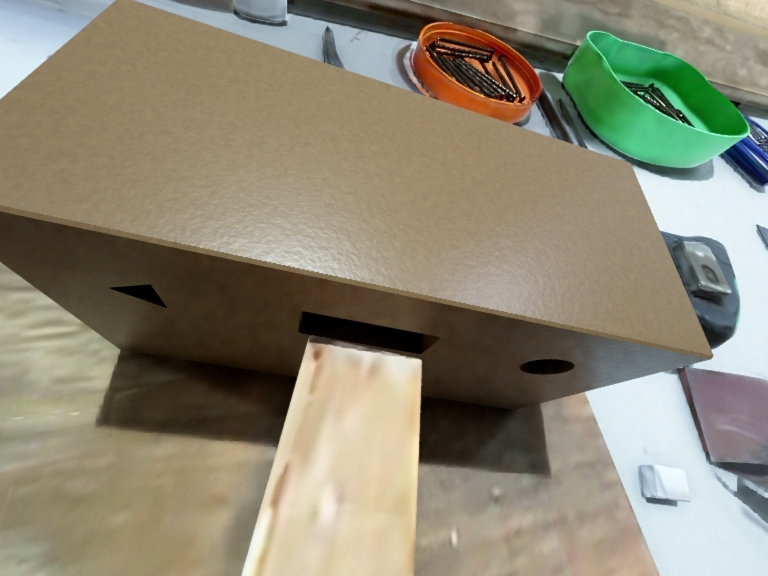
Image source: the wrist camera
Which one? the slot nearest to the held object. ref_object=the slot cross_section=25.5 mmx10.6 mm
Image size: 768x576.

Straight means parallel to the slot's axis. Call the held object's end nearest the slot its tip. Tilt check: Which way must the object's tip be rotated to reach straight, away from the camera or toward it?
The tip must be rotated 8.3° toward the camera.
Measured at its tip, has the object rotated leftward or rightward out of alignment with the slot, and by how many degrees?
Rightward, 1.9°
